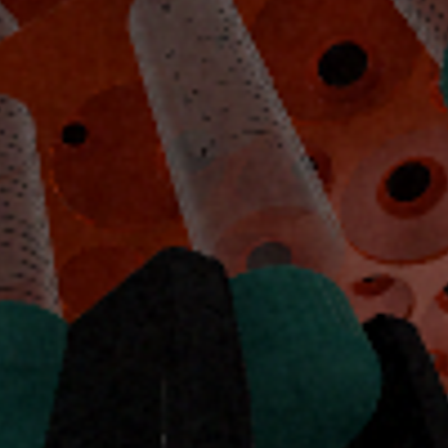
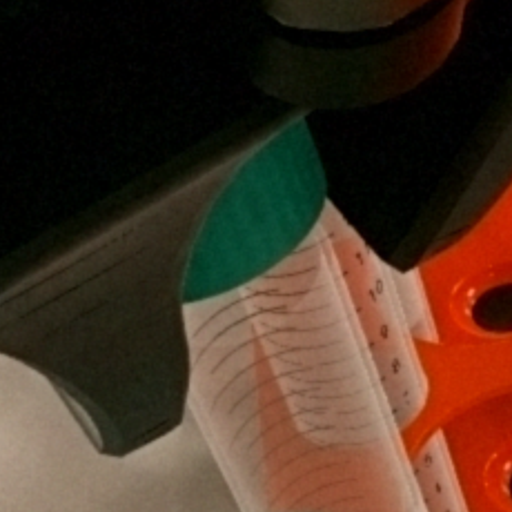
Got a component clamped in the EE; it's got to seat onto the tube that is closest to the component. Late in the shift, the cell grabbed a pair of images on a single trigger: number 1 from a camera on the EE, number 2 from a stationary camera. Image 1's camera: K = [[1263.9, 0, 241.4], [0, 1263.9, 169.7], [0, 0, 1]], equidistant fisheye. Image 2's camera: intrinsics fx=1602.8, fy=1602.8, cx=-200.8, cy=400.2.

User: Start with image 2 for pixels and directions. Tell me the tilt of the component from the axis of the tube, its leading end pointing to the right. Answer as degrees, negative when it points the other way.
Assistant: -3

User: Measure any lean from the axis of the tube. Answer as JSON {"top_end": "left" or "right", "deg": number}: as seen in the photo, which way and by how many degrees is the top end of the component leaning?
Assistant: {"top_end": "right", "deg": 3}

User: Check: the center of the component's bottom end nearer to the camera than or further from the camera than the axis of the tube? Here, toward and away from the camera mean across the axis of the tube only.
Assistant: Nearer

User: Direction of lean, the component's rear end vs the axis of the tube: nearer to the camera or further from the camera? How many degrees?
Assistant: 5° further

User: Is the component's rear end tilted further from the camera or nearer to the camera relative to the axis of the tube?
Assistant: Further
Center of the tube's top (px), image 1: [274, 260]
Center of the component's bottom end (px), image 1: [259, 345]
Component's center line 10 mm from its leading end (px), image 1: [290, 406]
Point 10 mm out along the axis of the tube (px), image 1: [295, 316]
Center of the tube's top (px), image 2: [232, 272]
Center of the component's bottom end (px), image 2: [192, 218]
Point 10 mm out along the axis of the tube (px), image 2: [198, 192]
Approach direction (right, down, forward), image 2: [0.46, 0.62, 0.64]
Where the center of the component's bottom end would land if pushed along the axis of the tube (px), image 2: [233, 312]
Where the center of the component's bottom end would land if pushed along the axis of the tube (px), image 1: [237, 279]
